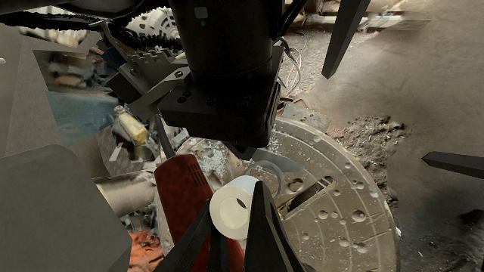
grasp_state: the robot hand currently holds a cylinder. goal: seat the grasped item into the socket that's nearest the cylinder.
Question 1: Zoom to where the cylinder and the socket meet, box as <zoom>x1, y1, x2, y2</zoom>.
<zoom>220, 150, 320, 250</zoom>
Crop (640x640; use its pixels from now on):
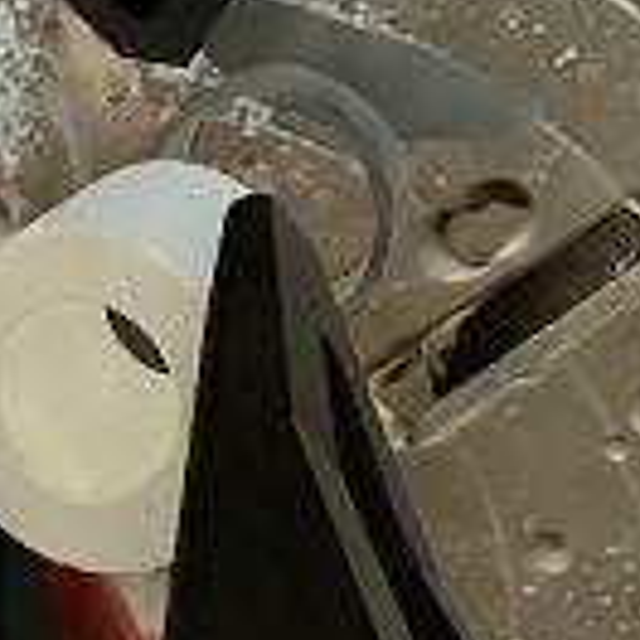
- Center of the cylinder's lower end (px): [177, 296]
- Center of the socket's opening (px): [259, 213]
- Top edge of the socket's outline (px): [259, 97]
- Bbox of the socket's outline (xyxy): [151, 97, 376, 329]
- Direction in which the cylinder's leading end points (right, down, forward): [0.32, 0.00, 0.95]
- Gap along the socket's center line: 33.2 mm
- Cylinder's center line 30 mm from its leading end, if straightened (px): [88, 392]
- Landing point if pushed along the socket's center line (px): [242, 226]
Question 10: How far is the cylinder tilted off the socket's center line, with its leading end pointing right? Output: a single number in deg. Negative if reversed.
0
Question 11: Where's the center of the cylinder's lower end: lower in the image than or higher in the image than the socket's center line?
Lower
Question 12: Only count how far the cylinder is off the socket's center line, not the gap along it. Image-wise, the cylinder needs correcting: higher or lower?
Higher
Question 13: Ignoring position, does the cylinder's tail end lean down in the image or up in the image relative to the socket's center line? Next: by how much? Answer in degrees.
0°
